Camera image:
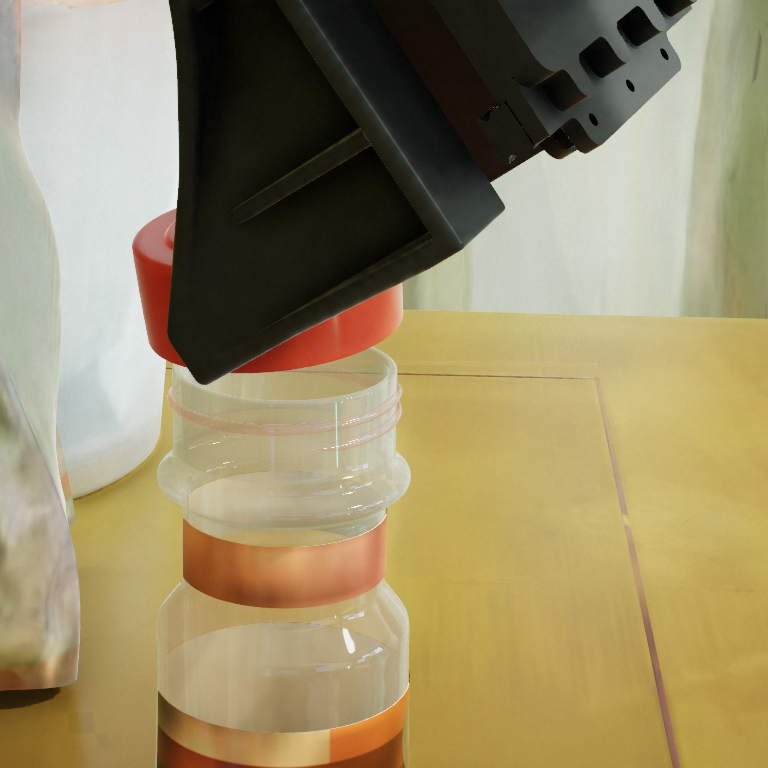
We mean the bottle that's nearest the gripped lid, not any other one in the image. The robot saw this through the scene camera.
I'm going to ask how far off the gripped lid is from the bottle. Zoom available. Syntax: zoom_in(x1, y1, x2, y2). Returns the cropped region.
zoom_in(110, 120, 520, 530)
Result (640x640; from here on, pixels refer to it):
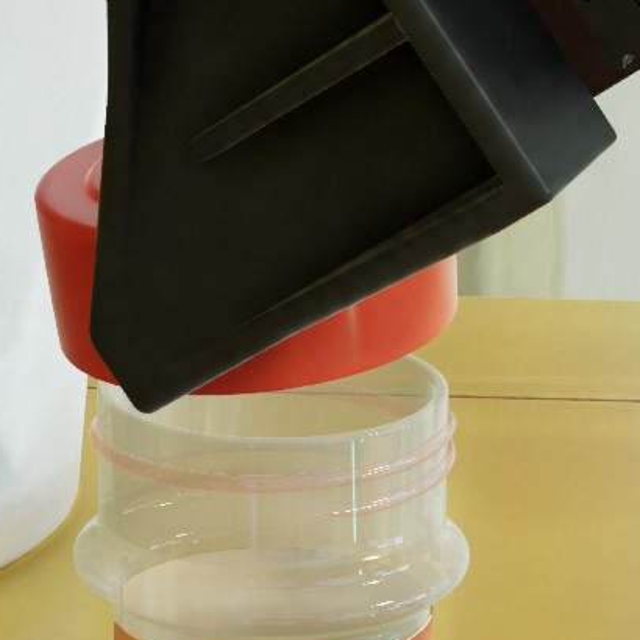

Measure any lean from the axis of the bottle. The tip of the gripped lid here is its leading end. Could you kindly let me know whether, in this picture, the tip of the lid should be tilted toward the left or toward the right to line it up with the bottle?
The tip should be tilted toward the left.

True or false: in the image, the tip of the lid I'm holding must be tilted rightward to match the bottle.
False

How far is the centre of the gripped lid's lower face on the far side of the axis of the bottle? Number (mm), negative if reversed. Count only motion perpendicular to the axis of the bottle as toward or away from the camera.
9.7

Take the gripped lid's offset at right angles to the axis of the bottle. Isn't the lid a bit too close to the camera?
No

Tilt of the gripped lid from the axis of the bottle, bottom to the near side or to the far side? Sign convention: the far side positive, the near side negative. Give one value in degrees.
3

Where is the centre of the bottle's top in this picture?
(273, 383)

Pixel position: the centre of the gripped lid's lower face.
(259, 320)

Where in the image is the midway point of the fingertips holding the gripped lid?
(212, 291)

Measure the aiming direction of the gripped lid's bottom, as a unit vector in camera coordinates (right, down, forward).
[0.09, 0.92, 0.37]

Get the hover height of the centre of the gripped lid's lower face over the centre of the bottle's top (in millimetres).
5.1 mm

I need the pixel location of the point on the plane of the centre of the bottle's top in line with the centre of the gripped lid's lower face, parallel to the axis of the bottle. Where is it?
(258, 359)
